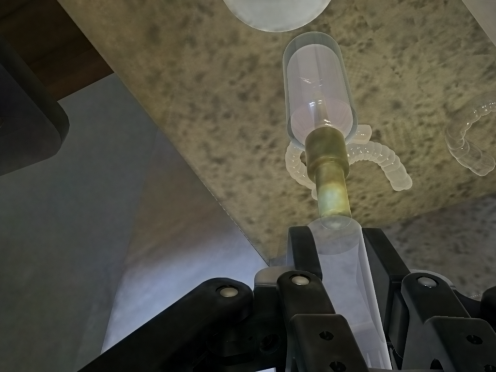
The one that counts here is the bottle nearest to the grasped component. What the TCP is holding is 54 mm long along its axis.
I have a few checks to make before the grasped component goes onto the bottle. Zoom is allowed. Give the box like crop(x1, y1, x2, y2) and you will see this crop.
crop(230, 80, 470, 320)
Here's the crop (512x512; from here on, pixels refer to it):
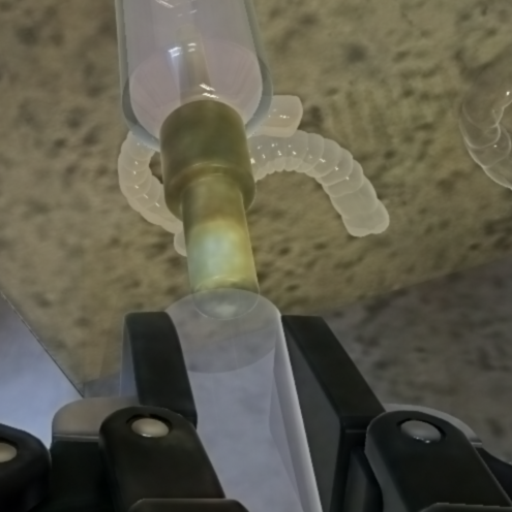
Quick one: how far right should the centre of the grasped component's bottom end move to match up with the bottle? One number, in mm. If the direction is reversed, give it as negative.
2.2
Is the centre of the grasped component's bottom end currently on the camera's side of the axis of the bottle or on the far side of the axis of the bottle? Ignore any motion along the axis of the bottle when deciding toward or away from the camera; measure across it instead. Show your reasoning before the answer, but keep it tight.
Leading end at (217, 332), bottle at (226, 300)
Gap along the axis ≈ 14.7 mm
Pushed straight on, it lands at (209, 268)
Its miss has a component of 34.1 px towards the camera
Scale that way ≈ 3.83 px/mm
Offset = 34.1 / 3.83 = 8.9 mm
So: camera's side
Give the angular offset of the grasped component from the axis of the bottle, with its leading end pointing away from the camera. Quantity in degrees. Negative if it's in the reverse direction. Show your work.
If it were straight, the grasped component would be seen about 50° from end-on
It's seen about 49° from end-on
Its rear end leans 50 - 49 = 1° towards the camera, so its leading end points away from the camera
So: 1
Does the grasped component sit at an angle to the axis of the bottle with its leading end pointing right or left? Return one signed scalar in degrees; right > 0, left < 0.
-1
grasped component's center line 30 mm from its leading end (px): (243, 489)
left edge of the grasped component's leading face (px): (153, 341)
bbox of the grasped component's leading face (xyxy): [152, 288, 283, 372]
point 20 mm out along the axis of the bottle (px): (239, 389)
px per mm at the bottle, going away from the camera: 3.7
